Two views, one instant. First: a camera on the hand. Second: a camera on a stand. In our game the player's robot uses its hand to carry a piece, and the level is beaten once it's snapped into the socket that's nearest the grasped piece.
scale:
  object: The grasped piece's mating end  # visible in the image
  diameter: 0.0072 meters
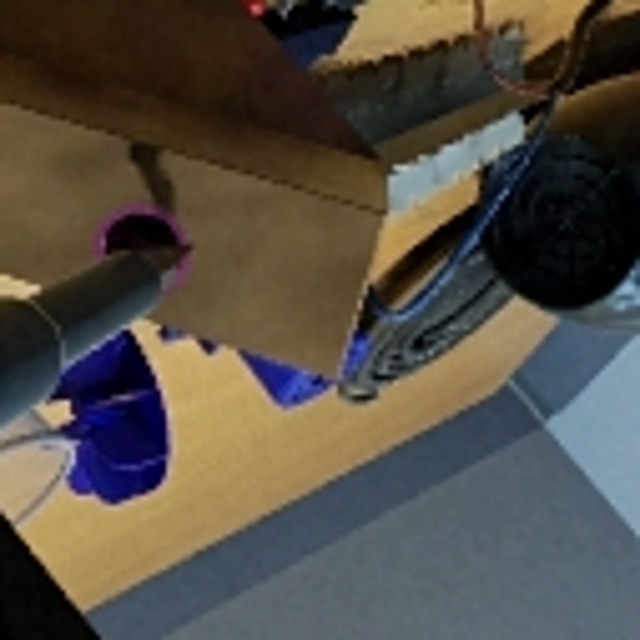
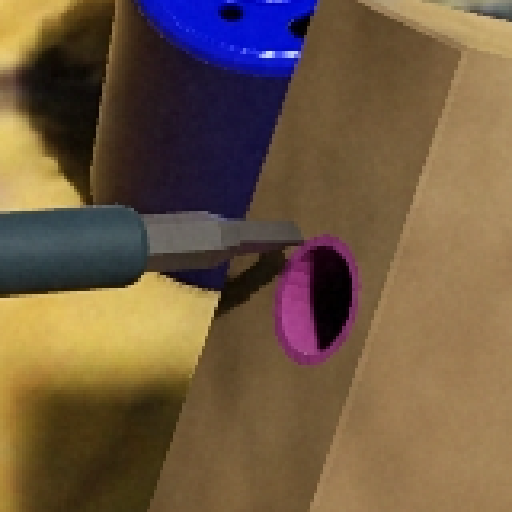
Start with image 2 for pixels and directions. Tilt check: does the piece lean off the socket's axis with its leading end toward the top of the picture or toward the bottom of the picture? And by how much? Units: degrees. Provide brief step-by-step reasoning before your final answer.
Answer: Leading end at (299, 232)
20 mm back along its center line: (104, 247)
If it were straight, that would be at (120, 194)
The difference has a component of 55.1 px toward the bottom of the picture
At about 11.72 px/mm, that's 55.1 / 11.72 = 4.7 mm
Its back end leans asin(4.7 / 20) = 14° that way, so its leading end points toward the top of the picture
=> Up, 14°

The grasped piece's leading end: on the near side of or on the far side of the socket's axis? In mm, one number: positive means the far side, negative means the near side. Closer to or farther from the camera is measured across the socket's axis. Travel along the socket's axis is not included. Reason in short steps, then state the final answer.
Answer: Image 2: leading end at (299, 232), socket at (316, 300)
Image 1: leading end at (186, 250), socket at (141, 252)
Let g be the gap along the axis, d the offset away from image 2's camera, and s the offset downward in image 2
s ≈ -5.4 mm
In image 2 it looks 2.7 mm out along the axis: 0.78 g + 0.63 d = 2.7
In image 1 it looks -2.3 mm out along the axis: 0.32 g - 0.9 d + 0.29 s = -2.3
Solving: g = 2.2 mm, d = 1.6 mm
=> 1.6

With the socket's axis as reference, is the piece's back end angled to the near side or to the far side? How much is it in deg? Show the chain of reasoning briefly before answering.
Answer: If it were straight, the piece would be seen about 51° from end-on
It's seen about 56° from end-on
Its back end leans 56 - 51 = 5° to the far side, so its leading end points to the near side
=> Far side, 5°

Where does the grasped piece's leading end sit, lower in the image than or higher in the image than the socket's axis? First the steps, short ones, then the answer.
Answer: Leading end at (299, 232), socket at (316, 300)
Gap along the axis ≈ 2.1 mm
Pushed straight in, it lands at (317, 236)
Its miss has a component of 62.2 px toward the top of the picture
Scale that way ≈ 11.56 px/mm
Offset = 62.2 / 11.56 = 5.4 mm
=> Higher
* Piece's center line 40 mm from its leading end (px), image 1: (45, 332)
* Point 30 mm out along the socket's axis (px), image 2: (47, 243)
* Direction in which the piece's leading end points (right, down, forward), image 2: [0.84, -0.05, 0.54]
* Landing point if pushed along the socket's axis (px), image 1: (188, 245)
